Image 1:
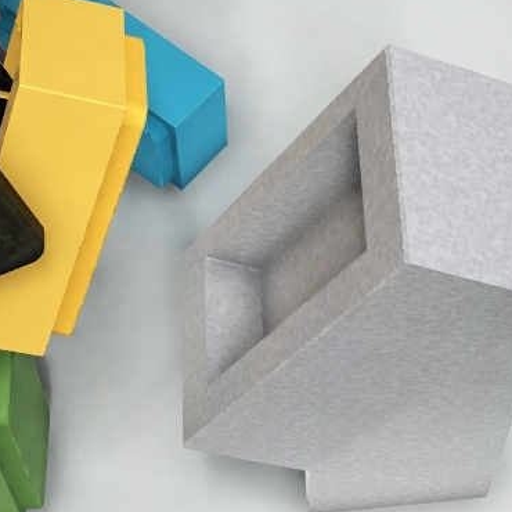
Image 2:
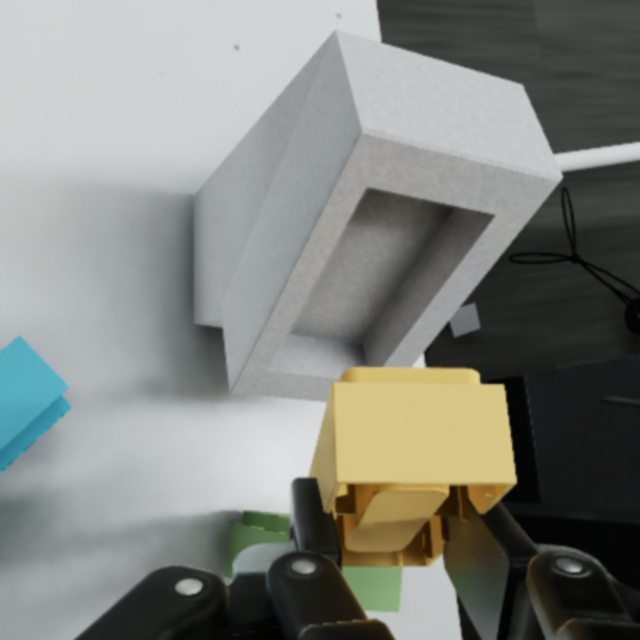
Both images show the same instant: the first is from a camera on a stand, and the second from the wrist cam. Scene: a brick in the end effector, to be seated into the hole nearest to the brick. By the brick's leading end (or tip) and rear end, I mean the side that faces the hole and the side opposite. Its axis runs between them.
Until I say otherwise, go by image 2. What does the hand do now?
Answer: Tilt the brick's rear end 8.2° right and 6.5° closer to the camera, pivoting on its leading end. Turn it 17.5° clockwise, as seen from its rear end. Shift the brick 3.1 mm right and 2.6 mm farther from the camera. Then push it straight in.

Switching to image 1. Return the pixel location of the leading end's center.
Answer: (105, 191)

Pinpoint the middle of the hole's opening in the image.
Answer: (277, 253)

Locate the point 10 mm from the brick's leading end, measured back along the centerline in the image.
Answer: (55, 181)

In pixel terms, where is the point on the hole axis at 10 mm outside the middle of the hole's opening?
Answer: (234, 243)

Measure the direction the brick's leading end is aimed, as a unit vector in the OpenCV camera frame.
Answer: [0.95, 0.18, 0.27]

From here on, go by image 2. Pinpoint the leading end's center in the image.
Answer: (385, 429)

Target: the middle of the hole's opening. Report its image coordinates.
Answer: (369, 301)

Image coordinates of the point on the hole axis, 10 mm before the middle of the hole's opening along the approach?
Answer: (376, 332)

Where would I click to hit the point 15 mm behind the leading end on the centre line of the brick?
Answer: (389, 493)

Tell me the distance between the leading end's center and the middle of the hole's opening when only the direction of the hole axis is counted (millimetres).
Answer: 38.6

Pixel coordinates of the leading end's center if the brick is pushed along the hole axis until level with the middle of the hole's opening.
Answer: (355, 297)

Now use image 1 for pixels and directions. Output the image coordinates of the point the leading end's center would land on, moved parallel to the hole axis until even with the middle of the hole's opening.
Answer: (278, 235)

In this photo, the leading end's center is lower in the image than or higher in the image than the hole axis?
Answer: Higher

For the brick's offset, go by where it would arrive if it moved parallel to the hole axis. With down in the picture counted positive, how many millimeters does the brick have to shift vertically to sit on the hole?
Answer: 3.6 mm

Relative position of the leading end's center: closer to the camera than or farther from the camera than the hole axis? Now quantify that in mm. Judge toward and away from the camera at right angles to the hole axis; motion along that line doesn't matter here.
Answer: 1.9 mm farther
